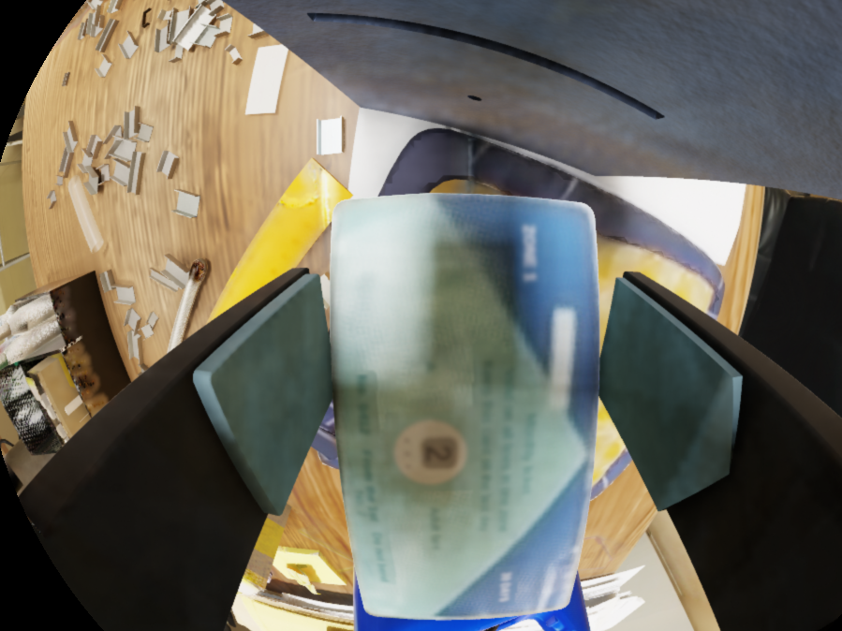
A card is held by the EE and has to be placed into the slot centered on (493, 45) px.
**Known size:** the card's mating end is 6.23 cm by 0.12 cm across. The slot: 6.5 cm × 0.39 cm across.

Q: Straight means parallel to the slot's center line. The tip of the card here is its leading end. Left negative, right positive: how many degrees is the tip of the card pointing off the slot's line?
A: -15°

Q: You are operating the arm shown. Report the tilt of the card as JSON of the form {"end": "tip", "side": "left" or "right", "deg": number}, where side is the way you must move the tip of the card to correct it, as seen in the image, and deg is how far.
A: {"end": "tip", "side": "right", "deg": 15}

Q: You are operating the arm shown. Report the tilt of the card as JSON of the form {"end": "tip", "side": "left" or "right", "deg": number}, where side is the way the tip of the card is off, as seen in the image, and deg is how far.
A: {"end": "tip", "side": "left", "deg": 15}

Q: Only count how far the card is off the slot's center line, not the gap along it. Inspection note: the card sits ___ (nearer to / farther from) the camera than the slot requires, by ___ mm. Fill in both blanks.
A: Farther from, 24 mm

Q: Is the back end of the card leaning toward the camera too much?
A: Yes

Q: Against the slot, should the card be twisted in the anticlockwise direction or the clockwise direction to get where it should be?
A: clockwise

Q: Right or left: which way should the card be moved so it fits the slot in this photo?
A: left
